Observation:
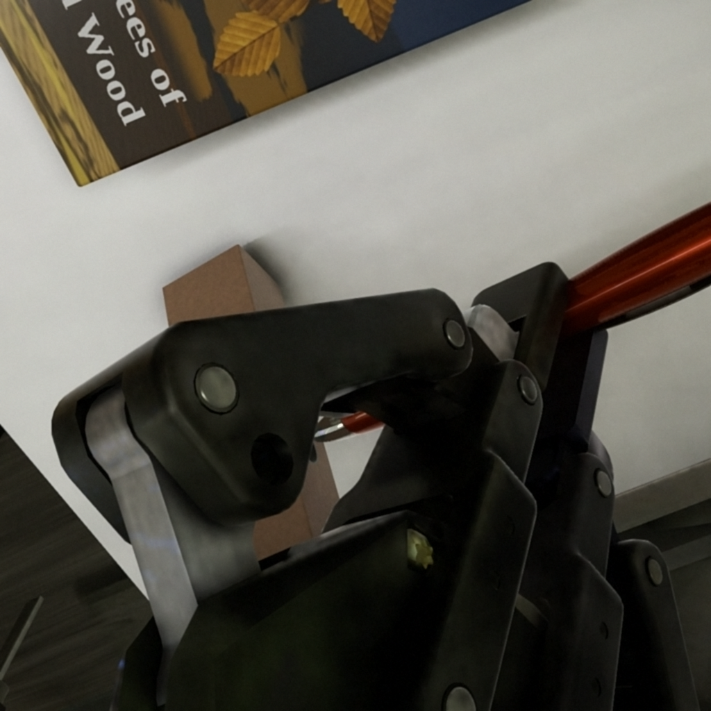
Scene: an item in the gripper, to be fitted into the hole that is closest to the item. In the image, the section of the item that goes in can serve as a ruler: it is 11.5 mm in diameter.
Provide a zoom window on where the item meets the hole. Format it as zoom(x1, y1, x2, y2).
zoom(260, 360, 400, 500)
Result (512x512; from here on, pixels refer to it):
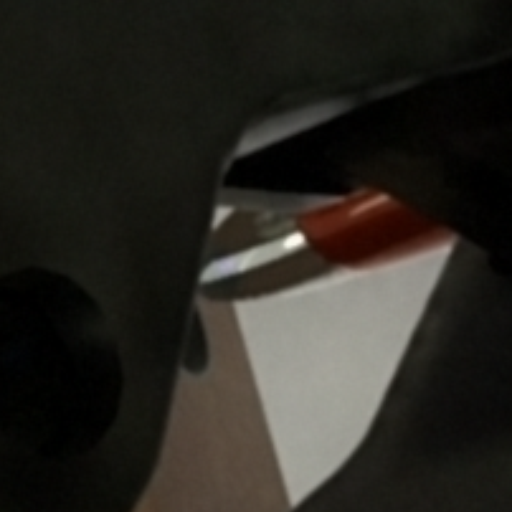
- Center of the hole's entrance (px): (166, 299)
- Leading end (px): (205, 278)
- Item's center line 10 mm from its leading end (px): (292, 233)
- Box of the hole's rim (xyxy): [122, 225, 208, 374]
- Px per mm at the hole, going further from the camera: 4.1
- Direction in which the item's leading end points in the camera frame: [-0.68, 0.40, 0.61]
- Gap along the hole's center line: 3.7 mm
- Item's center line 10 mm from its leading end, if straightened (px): (317, 221)
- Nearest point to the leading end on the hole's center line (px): (207, 278)
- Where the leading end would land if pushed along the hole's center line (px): (163, 299)

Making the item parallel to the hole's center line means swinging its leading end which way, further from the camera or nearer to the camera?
Nearer

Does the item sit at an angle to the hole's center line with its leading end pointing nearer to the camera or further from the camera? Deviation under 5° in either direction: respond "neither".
Further
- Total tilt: 25.8°
